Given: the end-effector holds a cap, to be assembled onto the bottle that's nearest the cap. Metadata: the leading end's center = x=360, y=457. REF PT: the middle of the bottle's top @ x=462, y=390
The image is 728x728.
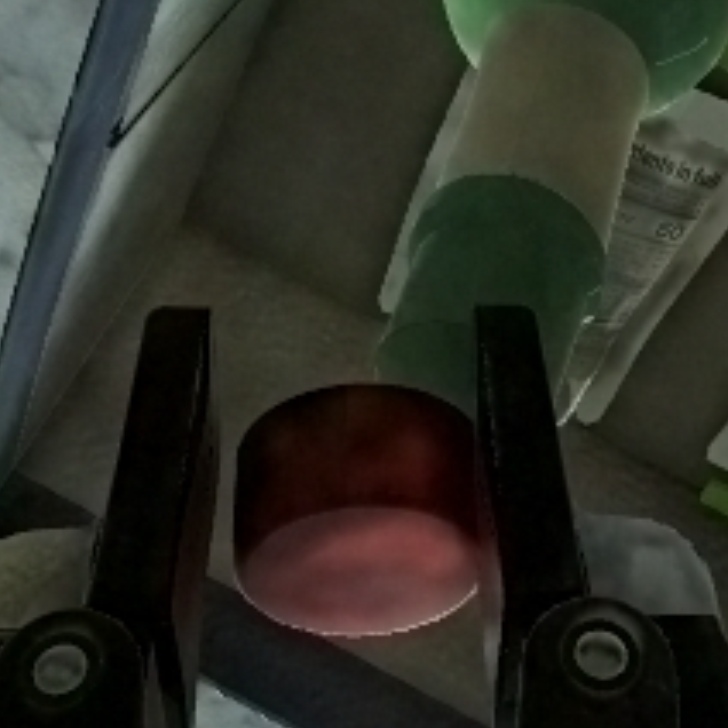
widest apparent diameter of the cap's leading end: 246 px
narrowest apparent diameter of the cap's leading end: 143 px
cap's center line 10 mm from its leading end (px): x=362, y=543
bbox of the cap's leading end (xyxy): [237, 382, 483, 525]
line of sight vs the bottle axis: 51 deg
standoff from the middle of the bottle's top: 11.6 mm
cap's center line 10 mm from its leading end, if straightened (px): x=327, y=535
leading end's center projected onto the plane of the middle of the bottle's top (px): x=395, y=375
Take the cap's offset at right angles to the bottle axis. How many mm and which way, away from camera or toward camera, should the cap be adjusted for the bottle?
2.2 mm toward the camera.
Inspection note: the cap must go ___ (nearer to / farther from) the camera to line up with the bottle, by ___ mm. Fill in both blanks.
Nearer to, 2.2 mm
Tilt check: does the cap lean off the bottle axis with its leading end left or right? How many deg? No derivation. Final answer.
left, 21 deg
